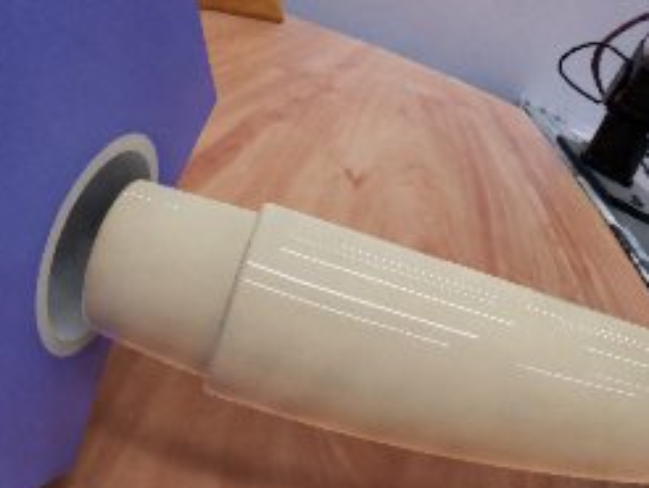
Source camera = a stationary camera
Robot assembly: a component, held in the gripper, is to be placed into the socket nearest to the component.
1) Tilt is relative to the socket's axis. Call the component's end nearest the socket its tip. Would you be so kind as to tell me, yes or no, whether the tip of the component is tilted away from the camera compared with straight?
No

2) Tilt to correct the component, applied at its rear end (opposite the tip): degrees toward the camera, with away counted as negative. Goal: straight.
5°

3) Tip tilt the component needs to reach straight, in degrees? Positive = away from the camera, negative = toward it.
+5°

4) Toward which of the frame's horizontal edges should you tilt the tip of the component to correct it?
Toward the top edge

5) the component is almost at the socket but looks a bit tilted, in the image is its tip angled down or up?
its tip is angled down.
